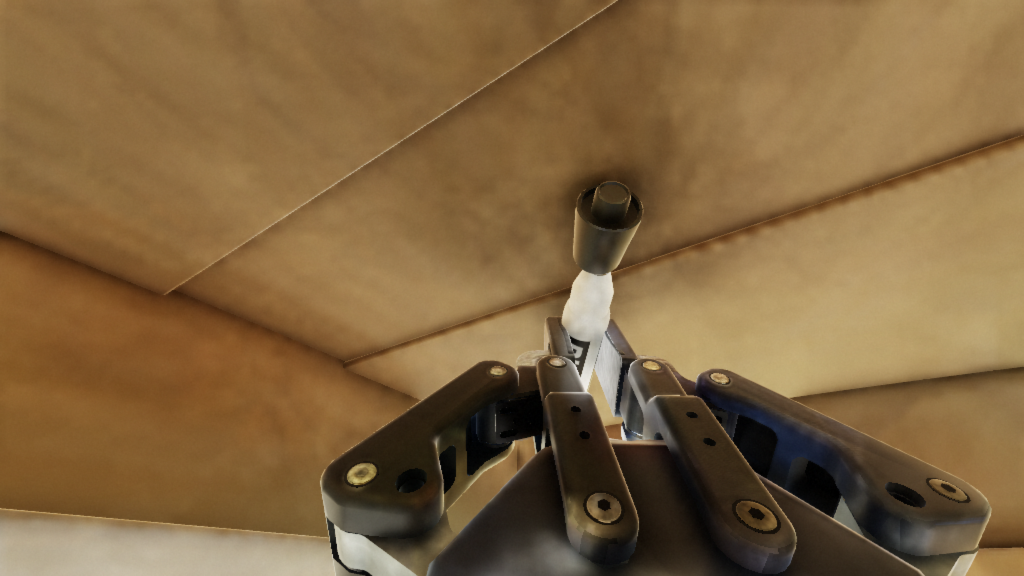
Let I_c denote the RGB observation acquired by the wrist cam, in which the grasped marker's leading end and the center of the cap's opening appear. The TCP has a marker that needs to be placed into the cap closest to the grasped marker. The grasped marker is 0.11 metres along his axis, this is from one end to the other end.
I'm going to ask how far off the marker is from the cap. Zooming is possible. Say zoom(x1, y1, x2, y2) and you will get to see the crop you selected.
zoom(500, 210, 660, 370)
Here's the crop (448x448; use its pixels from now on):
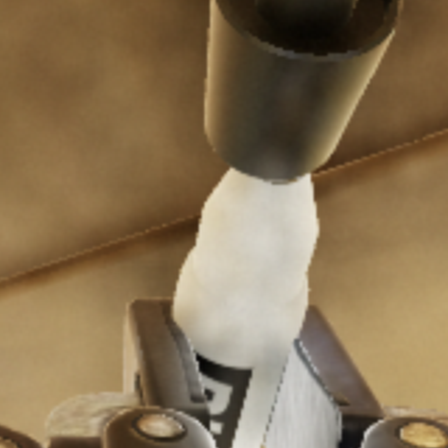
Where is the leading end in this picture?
[275, 161]
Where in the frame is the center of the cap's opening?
[269, 129]
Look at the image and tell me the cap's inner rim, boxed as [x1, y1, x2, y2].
[207, 82, 332, 179]
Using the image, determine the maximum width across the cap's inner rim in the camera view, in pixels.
127
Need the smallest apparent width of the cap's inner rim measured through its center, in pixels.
95
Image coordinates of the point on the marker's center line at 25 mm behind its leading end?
[240, 300]
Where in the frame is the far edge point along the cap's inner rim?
[282, 84]
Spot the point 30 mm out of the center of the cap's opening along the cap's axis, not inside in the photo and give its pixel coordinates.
[232, 265]
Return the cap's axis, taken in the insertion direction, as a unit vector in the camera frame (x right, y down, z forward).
[0.00, -0.57, -0.82]
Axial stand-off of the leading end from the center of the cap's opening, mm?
3.5 mm
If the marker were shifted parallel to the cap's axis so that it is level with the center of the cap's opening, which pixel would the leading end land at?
[280, 143]
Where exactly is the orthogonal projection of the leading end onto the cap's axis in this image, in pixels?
[264, 147]
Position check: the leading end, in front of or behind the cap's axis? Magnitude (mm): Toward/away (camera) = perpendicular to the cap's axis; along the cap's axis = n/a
1.7 mm in front
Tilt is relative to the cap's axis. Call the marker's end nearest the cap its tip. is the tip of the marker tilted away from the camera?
yes
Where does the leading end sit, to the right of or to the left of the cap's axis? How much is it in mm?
1.6 mm right
